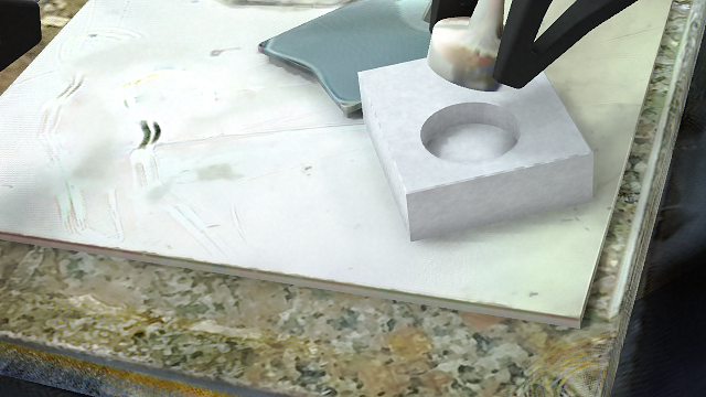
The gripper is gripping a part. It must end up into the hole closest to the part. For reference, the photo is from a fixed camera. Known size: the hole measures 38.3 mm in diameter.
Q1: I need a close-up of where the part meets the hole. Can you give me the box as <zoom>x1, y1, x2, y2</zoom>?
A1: <zoom>340, 0, 610, 270</zoom>
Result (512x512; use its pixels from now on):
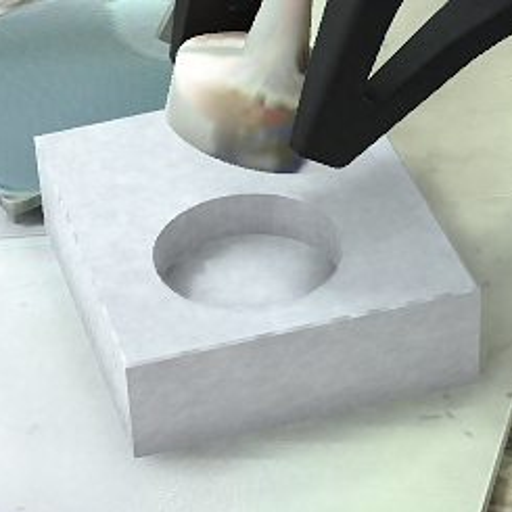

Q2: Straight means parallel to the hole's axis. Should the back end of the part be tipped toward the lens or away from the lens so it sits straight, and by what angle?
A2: Toward the lens, 10°

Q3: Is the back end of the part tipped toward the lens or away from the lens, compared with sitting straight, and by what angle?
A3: Away from the lens, 10°

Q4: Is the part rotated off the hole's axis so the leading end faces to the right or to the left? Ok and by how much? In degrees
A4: left, 15 deg

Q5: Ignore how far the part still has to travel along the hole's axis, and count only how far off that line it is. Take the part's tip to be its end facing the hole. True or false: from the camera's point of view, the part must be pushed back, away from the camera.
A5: False

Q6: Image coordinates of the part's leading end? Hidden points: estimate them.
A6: (257, 132)

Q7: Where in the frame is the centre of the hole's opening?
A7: (247, 250)

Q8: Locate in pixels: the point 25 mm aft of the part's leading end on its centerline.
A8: (285, 15)

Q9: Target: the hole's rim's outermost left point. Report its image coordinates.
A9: (152, 255)

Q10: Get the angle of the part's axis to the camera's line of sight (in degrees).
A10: 66 deg

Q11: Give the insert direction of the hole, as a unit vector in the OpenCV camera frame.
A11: [0.11, 0.76, 0.64]

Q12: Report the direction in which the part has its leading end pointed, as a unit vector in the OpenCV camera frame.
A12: [-0.17, 0.84, 0.51]

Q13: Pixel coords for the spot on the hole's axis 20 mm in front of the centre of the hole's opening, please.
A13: (242, 169)

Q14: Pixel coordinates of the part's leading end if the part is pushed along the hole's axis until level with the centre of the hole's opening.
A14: (263, 242)
